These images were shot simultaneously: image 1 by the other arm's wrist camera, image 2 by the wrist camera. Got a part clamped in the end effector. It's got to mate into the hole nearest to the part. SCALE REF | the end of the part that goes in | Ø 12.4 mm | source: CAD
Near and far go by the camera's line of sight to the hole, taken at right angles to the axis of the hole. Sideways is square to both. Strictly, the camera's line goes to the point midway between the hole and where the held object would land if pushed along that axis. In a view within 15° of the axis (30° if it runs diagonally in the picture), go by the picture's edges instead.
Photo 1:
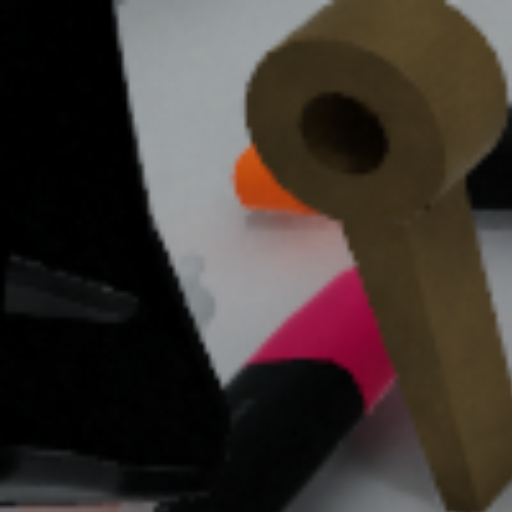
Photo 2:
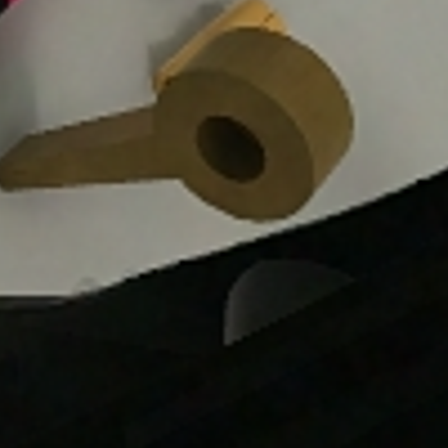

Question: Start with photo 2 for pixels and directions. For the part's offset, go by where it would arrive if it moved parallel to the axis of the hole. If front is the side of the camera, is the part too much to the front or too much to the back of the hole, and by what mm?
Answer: Too much to the front, 1.6 mm.
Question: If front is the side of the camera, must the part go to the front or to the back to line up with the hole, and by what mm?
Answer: To the back, 1.6 mm.
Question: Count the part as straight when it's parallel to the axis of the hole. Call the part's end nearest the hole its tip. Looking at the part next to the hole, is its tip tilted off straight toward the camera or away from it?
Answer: Its tip is tilted off toward the camera.
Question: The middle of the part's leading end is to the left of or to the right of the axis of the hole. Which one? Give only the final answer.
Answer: Right
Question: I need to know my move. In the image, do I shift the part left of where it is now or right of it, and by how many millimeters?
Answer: Left of it, 2.4 mm
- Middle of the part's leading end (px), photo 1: (196, 255)
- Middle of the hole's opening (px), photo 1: (343, 134)
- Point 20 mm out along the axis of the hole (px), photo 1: (257, 211)
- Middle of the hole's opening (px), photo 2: (229, 149)
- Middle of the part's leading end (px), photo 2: (140, 270)
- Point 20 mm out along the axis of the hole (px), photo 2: (172, 213)
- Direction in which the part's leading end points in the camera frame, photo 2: [0.68, -0.69, 0.26]
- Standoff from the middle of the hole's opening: 34.5 mm
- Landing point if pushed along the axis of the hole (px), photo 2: (243, 153)
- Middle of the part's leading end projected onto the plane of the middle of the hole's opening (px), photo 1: (346, 119)
